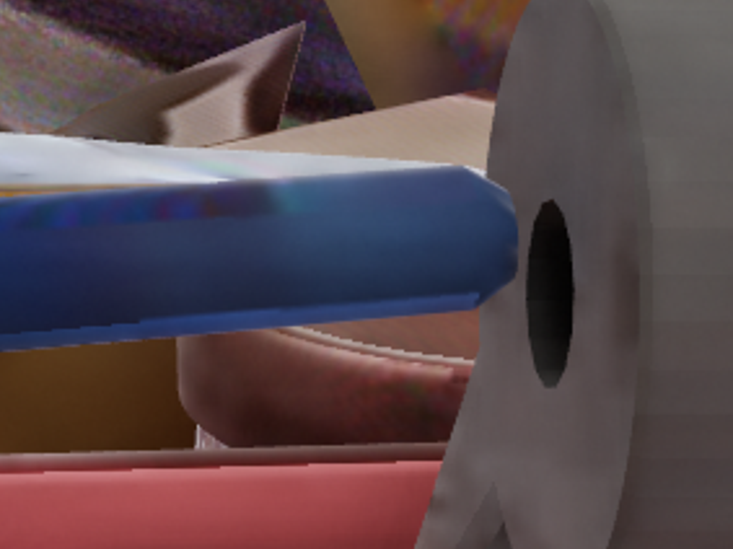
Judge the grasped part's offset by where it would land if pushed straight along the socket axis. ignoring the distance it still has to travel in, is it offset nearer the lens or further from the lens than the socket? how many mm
nearer the lens, 8 mm

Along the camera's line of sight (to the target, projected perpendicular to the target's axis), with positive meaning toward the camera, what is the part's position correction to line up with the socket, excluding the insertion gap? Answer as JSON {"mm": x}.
{"mm": -8}

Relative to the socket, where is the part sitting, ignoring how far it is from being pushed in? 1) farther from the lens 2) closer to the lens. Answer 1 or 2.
2

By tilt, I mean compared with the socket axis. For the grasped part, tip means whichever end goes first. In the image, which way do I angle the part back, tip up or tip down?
Tip down

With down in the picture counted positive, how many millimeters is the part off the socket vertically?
-3 mm
